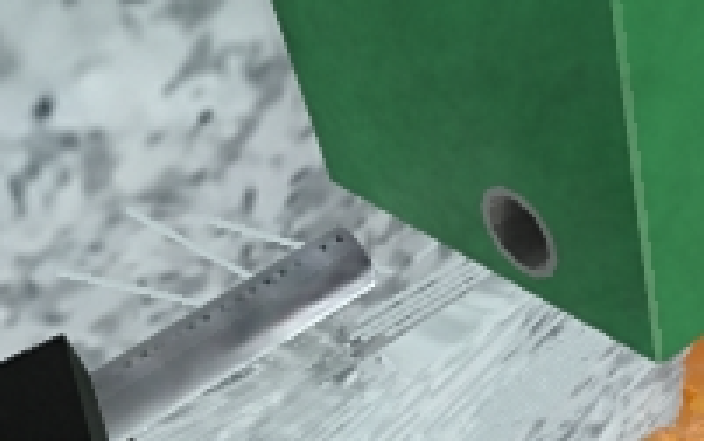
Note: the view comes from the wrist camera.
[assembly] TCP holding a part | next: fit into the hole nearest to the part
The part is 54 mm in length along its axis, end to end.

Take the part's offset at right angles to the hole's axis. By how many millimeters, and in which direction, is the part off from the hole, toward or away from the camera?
5.6 mm away from the camera

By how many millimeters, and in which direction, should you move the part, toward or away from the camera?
5.6 mm toward the camera

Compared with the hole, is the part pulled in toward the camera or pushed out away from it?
Pushed out

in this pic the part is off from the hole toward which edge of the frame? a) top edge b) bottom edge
a

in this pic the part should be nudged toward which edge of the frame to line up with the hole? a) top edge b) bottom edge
b

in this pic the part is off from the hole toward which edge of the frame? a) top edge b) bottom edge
a
